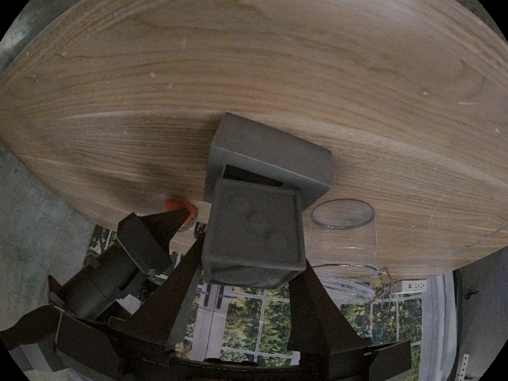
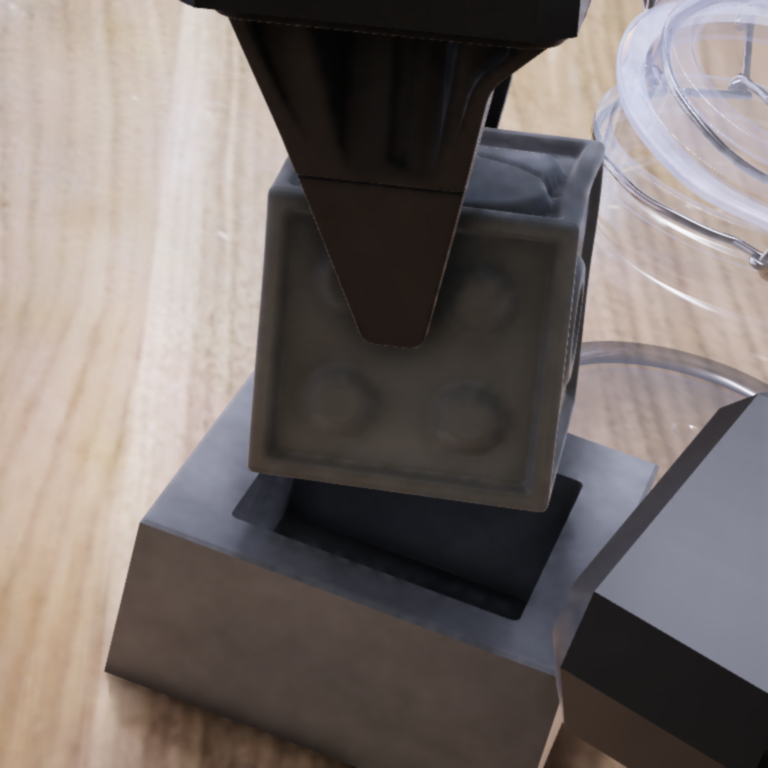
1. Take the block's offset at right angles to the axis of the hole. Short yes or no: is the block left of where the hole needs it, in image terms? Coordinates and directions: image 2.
Yes
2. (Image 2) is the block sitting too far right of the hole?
no
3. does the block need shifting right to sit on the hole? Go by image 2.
yes
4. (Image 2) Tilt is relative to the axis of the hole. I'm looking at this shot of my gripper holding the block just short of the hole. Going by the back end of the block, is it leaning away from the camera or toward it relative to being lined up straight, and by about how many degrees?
Away from the camera, 7°
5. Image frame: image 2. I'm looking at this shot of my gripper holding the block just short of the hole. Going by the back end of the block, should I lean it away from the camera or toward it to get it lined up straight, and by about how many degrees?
Toward the camera, 7°
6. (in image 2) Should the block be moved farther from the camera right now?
No
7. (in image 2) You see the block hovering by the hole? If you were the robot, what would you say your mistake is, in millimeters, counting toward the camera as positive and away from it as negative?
-0.9 mm
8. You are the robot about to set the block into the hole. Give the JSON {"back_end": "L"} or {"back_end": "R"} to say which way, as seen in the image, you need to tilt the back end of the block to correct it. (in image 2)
{"back_end": "R"}
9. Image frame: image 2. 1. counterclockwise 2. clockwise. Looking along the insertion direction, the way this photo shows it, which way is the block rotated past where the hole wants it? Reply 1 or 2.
1
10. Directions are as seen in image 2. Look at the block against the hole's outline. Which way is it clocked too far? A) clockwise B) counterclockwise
B
